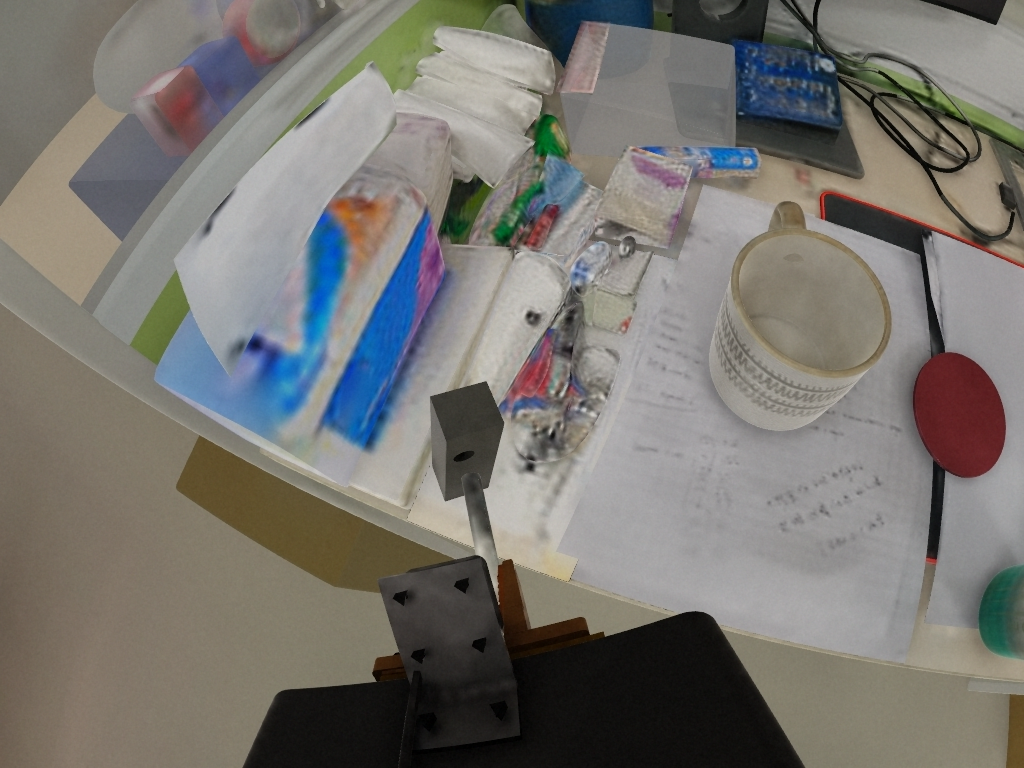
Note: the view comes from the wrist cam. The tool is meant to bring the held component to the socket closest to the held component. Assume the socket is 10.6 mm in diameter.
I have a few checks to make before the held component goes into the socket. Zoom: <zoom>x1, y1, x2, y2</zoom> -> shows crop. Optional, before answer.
<zoom>410, 440, 530, 560</zoom>
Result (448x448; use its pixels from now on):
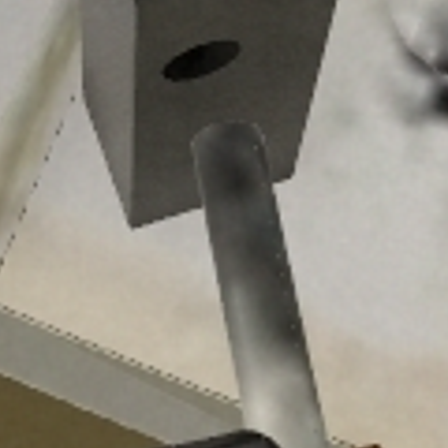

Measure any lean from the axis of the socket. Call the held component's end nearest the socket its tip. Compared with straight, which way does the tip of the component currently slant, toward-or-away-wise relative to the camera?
Away from the camera

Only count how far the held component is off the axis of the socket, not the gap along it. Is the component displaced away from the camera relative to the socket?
Yes

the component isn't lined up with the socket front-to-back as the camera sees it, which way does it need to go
forward, toward the camera
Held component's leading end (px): (226, 135)
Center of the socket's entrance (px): (201, 60)
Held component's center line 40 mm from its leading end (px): (287, 435)
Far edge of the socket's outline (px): (207, 74)
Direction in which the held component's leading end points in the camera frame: [-0.21, -0.78, 0.59]
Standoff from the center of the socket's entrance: 9.5 mm
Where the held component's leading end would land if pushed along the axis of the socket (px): (200, 68)
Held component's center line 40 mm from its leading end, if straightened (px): (343, 430)
